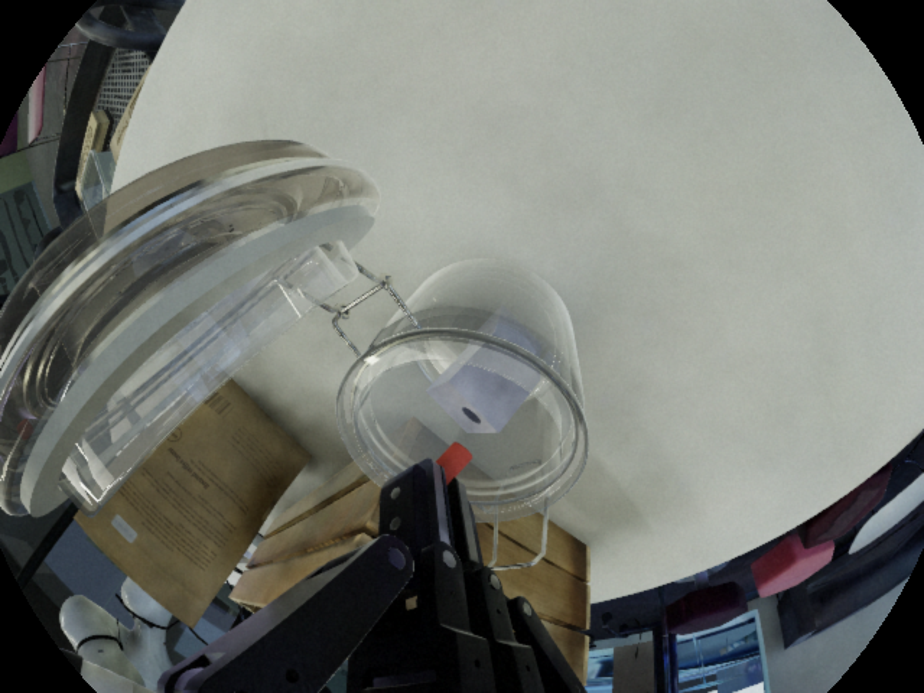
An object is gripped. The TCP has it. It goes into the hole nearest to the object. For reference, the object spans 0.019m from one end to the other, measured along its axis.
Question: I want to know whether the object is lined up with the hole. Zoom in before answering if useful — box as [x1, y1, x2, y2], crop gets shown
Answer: [440, 360, 590, 510]
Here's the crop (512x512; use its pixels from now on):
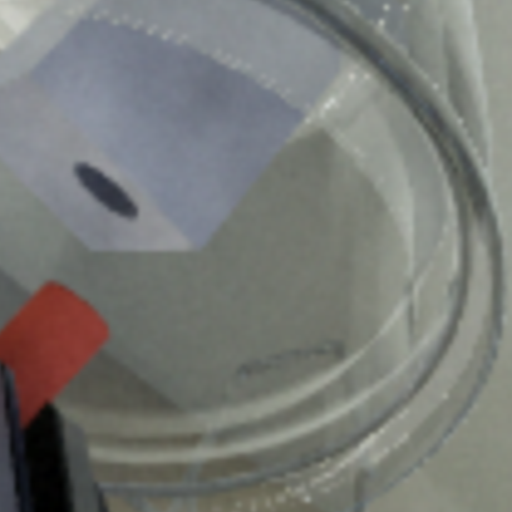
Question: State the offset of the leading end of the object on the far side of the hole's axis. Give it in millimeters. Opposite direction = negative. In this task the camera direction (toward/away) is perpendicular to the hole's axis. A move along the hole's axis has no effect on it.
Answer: -10.2
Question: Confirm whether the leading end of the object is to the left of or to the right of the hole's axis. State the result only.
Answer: Right
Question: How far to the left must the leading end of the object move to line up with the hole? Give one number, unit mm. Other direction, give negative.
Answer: +6.5
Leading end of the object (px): (80,306)
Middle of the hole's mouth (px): (106,191)
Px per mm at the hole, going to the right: 8.1
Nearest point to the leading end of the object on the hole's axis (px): (24,284)
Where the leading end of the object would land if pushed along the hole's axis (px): (165,205)
